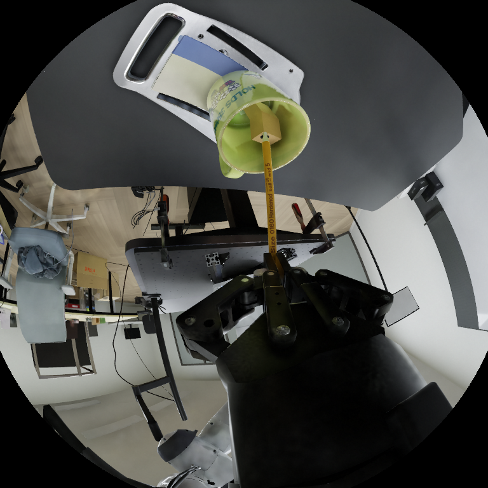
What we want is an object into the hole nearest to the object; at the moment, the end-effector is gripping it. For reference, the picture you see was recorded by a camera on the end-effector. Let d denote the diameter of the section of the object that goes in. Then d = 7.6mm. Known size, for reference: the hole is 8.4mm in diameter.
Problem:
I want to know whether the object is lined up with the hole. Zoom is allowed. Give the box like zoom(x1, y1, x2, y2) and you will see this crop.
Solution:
zoom(210, 90, 310, 190)
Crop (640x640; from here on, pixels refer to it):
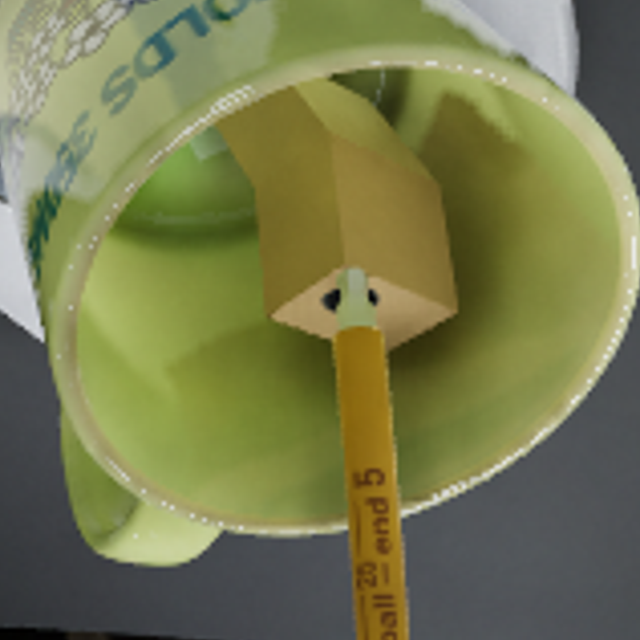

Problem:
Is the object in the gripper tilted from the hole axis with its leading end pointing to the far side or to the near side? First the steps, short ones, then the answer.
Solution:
Leading end at (352, 271)
50 mm back along its center line: (379, 578)
If it were straight, that would be at (381, 569)
The difference has a component of 10.9 px to the far side
At about 2.21 px/mm, that's 10.9 / 2.21 = 4.9 mm
Its rear end leans asin(4.9 / 50) = 6° that way, so its leading end points to the near side
So: Near side

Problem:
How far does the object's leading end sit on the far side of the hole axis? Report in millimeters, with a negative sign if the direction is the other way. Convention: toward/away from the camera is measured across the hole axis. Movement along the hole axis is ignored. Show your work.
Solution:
Leading end at (352, 271), hole at (350, 300)
Gap along the axis ≈ 1.9 mm
Pushed straight in, it lands at (350, 262)
Its miss has a component of 37.9 px to the near side
Scale that way ≈ 3.28 px/mm
Offset = 37.9 / 3.28 = 11.6 mm
So: -11.6

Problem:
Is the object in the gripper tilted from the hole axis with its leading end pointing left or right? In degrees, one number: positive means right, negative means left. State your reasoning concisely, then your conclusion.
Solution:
Leading end at (352, 271)
50 mm back along its center line: (379, 578)
If it were straight, that would be at (381, 569)
The difference has a component of 2.5 px left
At about 7.02 px/mm, that's 2.5 / 7.02 = 0.4 mm
Its rear end leans asin(0.4 / 50) = 0° that way
So: 0
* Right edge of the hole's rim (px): (376, 298)
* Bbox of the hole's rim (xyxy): [324, 287, 376, 313]
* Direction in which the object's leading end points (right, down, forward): [-0.06, -0.99, -0.12]
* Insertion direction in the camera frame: [-0.05, -1.00, -0.02]
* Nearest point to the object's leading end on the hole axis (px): (351, 309)
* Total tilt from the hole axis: 6°
